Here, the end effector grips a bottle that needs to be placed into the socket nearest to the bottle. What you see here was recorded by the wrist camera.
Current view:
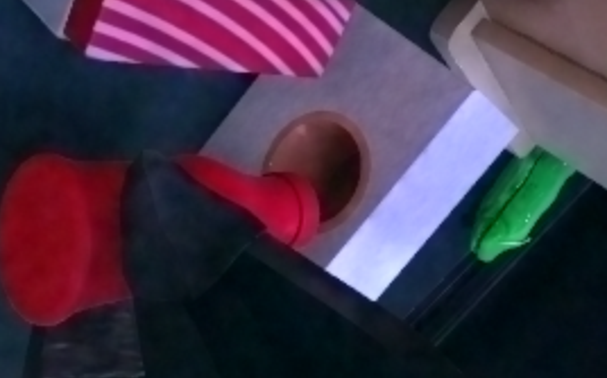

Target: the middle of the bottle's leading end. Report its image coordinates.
(290, 211)

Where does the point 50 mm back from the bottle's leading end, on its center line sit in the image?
(135, 227)

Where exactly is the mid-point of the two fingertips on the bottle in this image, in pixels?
(108, 204)

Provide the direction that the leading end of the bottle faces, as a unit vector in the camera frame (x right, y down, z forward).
[0.69, 0.08, 0.72]

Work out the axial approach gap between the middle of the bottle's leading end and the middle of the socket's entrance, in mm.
17.0 mm

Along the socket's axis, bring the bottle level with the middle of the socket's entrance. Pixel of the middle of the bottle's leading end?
(321, 221)

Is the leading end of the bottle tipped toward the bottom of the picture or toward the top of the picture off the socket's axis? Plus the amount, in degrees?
Up, 15 degrees

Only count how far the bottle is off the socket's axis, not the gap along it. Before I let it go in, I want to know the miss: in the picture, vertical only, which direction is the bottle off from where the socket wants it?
Down

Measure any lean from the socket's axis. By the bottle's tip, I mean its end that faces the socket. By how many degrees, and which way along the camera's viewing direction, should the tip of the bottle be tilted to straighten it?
5° away from the camera

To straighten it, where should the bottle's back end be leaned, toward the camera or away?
It should be leaned toward the camera.

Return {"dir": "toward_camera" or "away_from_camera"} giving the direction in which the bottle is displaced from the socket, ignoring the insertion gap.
{"dir": "toward_camera"}
